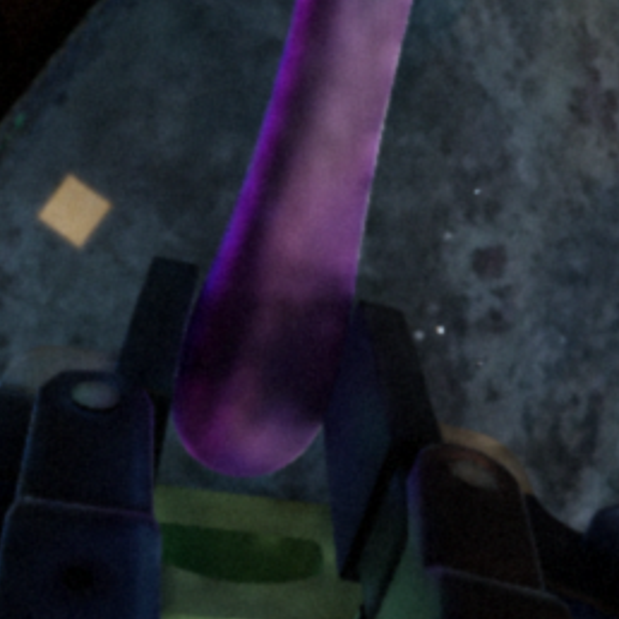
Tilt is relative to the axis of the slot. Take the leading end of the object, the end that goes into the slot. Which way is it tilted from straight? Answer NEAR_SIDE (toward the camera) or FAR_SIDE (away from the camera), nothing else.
FAR_SIDE
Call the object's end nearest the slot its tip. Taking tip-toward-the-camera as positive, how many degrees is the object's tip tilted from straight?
-9.7 degrees
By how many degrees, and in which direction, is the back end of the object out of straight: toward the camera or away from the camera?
9.7°, toward the camera
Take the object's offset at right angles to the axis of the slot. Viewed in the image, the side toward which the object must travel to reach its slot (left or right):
Right
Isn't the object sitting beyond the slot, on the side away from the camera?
Yes
